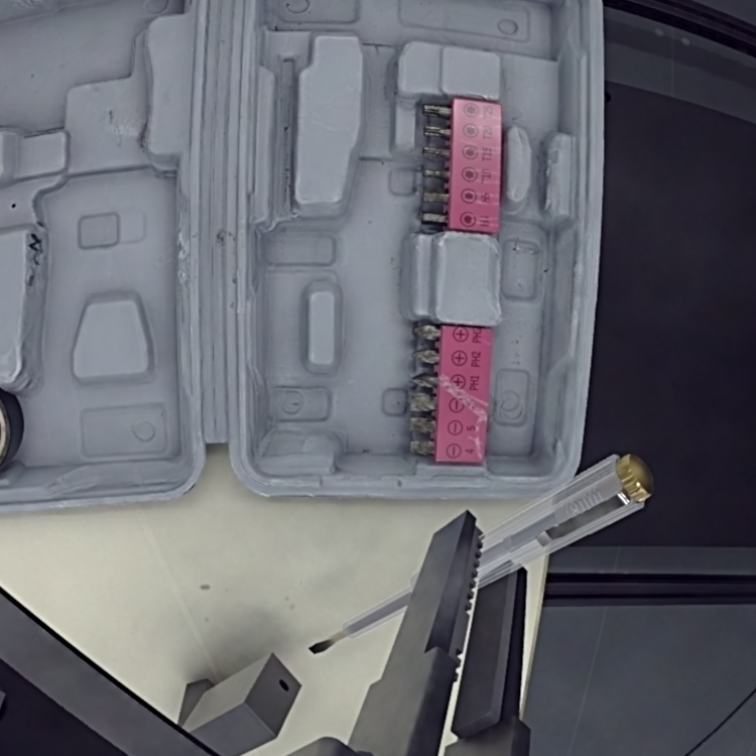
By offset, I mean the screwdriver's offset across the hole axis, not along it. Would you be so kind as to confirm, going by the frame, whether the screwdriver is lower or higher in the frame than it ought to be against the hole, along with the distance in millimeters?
Higher, 5.9 mm
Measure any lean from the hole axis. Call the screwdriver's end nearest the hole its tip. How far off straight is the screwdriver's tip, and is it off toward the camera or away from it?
19°, away from the camera
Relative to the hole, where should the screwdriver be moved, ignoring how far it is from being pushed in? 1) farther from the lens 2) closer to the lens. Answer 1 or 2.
2
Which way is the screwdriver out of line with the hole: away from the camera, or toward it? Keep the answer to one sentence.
It is out of line away from the camera.
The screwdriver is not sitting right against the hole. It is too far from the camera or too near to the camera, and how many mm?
Too far from the camera, by 2.7 mm.
